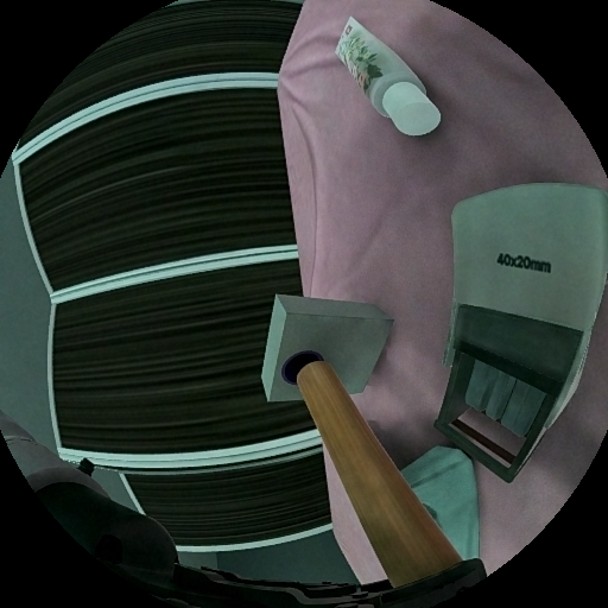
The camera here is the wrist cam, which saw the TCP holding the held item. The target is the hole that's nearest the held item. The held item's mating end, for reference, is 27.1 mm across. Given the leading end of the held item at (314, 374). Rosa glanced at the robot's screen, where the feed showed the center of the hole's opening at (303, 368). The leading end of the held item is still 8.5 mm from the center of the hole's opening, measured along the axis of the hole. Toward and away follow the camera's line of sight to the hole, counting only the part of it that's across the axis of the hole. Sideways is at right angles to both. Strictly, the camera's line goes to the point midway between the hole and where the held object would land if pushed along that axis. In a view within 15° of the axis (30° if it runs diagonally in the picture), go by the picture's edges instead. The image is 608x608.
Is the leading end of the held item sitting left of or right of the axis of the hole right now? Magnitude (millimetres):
5.1 mm right
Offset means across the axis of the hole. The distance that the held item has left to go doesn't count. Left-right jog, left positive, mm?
5.1 mm
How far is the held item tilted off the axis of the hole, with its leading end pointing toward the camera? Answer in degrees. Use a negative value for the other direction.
-1
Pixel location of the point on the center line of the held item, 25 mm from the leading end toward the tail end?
(327, 400)
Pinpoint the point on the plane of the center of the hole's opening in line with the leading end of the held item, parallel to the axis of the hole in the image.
(310, 367)
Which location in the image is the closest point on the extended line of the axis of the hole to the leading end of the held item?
(307, 376)
